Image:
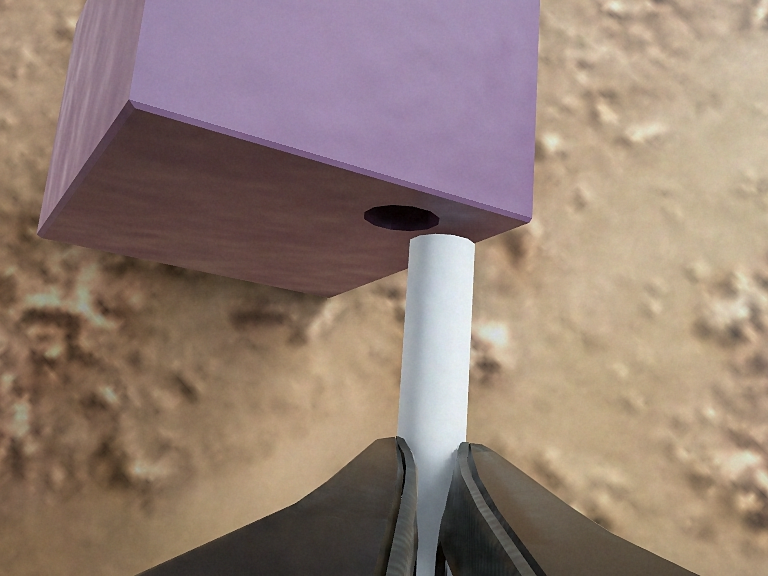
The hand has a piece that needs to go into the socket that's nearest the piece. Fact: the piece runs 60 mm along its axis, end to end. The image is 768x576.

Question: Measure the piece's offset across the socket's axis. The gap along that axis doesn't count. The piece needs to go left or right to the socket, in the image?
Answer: Left
